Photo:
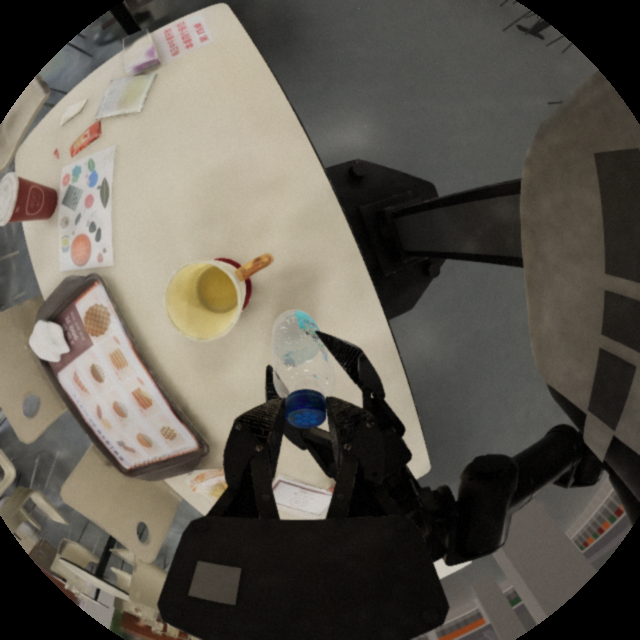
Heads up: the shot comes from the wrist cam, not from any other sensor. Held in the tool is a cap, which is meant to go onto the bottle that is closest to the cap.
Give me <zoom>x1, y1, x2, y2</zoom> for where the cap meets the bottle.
<zoom>260, 340, 360, 440</zoom>
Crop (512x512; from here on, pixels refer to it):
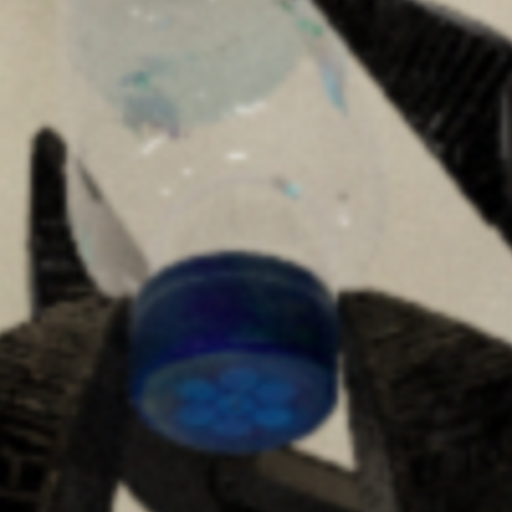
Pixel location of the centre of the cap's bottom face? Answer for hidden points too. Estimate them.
(235, 314)
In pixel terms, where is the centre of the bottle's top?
(254, 303)
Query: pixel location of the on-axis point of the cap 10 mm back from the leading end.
(235, 367)
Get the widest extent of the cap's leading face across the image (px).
205
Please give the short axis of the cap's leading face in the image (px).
122
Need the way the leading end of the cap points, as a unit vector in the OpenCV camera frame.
[-0.04, -0.57, 0.82]
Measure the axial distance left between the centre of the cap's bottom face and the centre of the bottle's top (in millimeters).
7.8
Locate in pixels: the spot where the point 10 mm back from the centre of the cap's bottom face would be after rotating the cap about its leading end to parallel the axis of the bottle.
(242, 350)
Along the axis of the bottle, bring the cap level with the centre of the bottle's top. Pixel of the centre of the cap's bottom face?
(229, 287)
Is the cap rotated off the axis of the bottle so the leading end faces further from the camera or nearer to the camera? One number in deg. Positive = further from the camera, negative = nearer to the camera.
-19
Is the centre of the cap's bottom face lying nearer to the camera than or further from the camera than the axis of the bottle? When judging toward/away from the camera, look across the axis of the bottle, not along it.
nearer
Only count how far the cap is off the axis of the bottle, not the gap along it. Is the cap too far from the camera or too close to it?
Too close to the camera, by 3.8 mm.
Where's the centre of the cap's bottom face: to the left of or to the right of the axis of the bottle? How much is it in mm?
3.4 mm left
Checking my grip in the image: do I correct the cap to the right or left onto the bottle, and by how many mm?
Right, 3.4 mm
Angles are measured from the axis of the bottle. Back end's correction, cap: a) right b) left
a
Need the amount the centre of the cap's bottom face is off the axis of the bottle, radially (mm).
5.1
